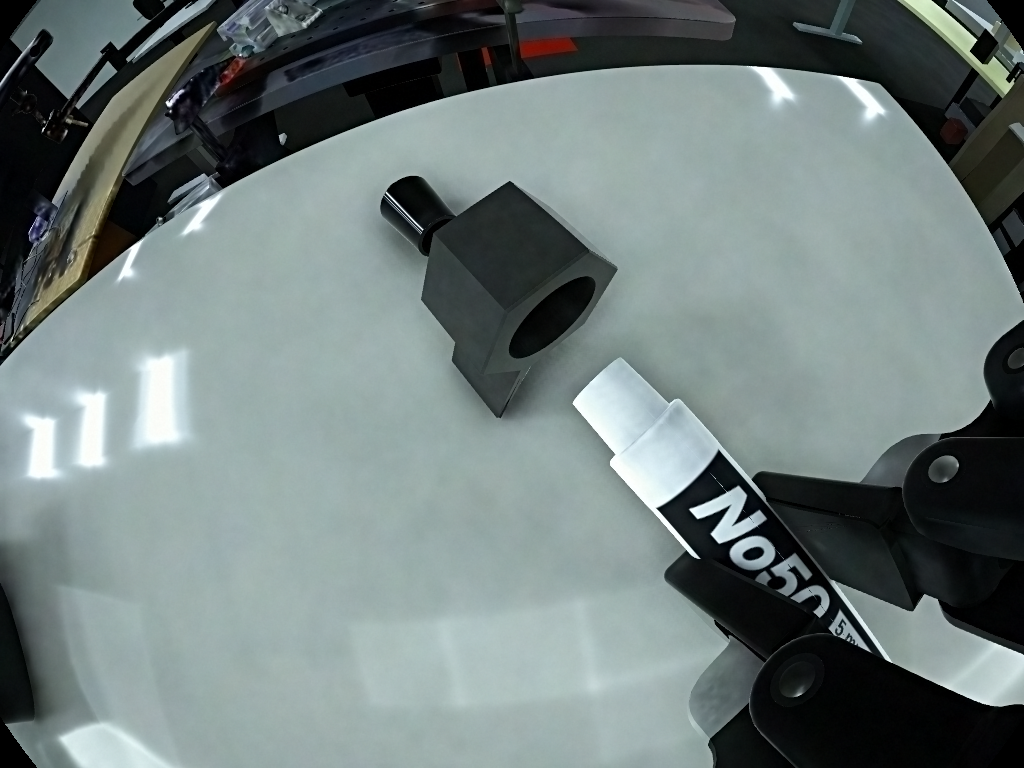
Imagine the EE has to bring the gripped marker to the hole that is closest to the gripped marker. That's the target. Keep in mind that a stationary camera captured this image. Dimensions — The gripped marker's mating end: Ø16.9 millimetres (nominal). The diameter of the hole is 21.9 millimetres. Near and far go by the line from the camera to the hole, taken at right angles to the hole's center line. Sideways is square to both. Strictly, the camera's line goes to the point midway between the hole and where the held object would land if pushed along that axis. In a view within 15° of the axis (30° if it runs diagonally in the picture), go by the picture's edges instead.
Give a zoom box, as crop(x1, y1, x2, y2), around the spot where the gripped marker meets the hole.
crop(400, 120, 860, 580)
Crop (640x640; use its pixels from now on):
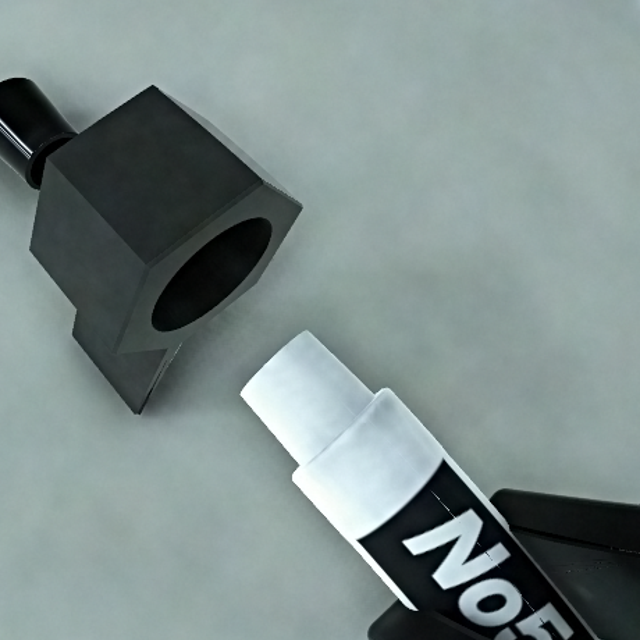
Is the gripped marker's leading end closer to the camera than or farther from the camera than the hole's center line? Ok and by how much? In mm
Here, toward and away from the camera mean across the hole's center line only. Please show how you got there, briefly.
Leading end at (274, 363), hole at (213, 277)
Gap along the axis ≈ 14.9 mm
Pushed straight in, it lands at (200, 282)
Its miss has a component of 5.3 px closer to the camera
Scale that way ≈ 2.48 px/mm
Offset = 5.3 / 2.48 = 2.1 mm
So: Closer, 2.1 mm
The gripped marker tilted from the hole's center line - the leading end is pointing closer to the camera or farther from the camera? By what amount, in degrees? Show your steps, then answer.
If it were straight, the gripped marker would be seen about 81° from end-on
It's seen about 84° from end-on
Its tail end leans 84 - 81 = 3° farther from the camera, so its leading end points closer to the camera
So: Closer, 3 degrees
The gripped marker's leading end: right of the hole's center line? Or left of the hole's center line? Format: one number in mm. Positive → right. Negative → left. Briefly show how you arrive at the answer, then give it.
Leading end at (274, 363), hole at (213, 277)
Gap along the axis ≈ 14.9 mm
Pushed straight in, it lands at (200, 282)
Its miss has a component of 13.1 px left
Scale that way ≈ 7.28 px/mm
Offset = 13.1 / 7.28 = 1.8 mm
So: -1.8
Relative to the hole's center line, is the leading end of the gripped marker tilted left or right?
Left
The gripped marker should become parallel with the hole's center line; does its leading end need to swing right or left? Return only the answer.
Right
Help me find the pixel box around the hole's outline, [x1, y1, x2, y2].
[151, 217, 271, 331]
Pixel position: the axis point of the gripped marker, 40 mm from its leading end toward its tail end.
(474, 585)
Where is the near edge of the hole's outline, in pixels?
(193, 254)
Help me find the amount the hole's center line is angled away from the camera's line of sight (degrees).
70 degrees
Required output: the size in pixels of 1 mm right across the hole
7.2
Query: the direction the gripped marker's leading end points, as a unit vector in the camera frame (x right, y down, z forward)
[-0.65, -0.72, 0.24]
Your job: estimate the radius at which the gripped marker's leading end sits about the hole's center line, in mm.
2.8 mm
